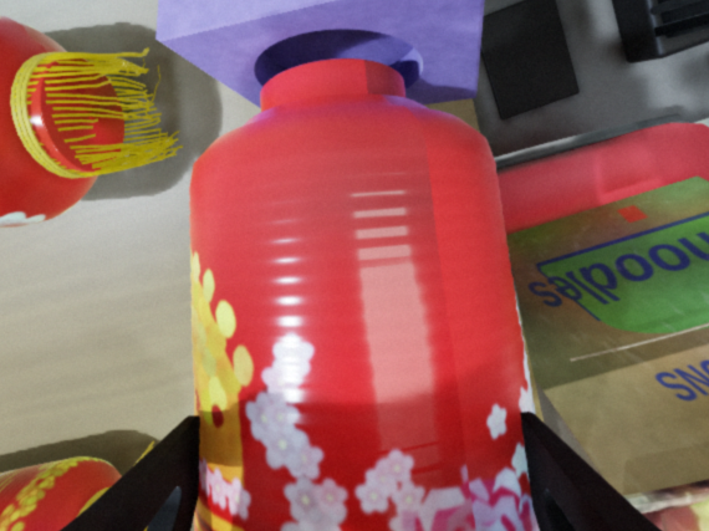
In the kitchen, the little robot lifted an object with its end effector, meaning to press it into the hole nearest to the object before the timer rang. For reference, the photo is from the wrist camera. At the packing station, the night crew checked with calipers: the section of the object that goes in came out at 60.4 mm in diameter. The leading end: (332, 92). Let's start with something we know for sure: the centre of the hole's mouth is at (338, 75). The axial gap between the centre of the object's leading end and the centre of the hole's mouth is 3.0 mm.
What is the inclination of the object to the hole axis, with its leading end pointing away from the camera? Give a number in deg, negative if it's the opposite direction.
0

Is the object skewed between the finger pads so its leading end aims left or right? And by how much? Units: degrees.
left, 2°

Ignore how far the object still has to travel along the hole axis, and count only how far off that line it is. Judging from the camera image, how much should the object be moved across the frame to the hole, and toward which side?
2.5 mm toward the right

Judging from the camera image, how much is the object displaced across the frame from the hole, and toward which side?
2.5 mm toward the left

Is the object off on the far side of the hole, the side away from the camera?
Yes

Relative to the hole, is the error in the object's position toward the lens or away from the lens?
Away from the lens

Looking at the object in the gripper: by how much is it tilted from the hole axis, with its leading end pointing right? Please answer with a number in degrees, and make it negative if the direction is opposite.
-4

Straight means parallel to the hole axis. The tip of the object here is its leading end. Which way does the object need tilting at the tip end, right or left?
Right
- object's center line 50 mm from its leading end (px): (343, 218)
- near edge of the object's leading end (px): (331, 57)
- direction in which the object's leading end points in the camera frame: [-0.08, -0.98, 0.17]
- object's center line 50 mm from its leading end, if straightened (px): (334, 219)
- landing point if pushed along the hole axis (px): (332, 85)
